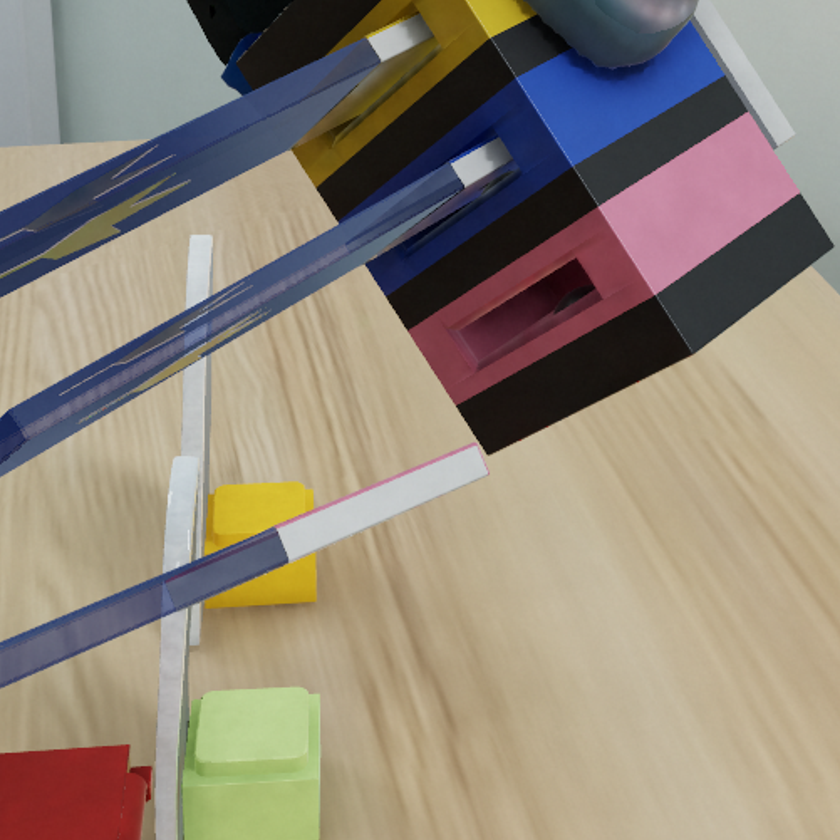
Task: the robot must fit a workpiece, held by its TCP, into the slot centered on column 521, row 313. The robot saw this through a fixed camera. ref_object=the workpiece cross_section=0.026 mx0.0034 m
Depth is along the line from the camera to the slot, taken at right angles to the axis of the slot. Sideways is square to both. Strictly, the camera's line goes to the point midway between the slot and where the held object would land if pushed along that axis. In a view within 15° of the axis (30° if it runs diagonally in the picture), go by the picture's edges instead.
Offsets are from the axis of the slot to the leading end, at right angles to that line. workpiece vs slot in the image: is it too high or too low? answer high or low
low

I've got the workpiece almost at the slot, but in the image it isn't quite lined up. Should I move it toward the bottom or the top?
top

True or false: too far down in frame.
True

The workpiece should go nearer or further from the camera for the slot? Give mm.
Further, 11 mm.

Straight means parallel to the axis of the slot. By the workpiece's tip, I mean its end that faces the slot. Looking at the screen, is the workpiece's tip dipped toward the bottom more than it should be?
Yes
